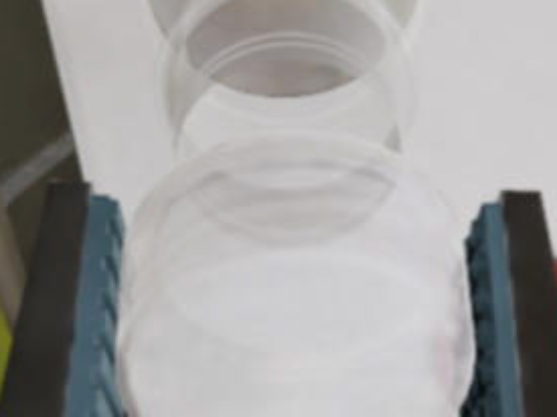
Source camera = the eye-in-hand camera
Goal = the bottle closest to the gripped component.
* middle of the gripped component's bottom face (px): (294, 258)
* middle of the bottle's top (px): (289, 147)
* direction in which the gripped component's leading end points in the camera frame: [-0.09, -0.58, 0.81]
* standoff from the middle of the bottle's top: 25 mm
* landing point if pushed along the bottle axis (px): (292, 151)

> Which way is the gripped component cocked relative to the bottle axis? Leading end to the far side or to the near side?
near side

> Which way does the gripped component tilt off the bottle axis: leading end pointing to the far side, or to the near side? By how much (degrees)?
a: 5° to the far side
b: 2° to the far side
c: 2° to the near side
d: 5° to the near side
d

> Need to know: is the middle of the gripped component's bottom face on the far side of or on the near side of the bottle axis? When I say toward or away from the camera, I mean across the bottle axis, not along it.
far side

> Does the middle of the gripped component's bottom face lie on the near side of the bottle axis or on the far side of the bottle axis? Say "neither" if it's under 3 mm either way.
neither
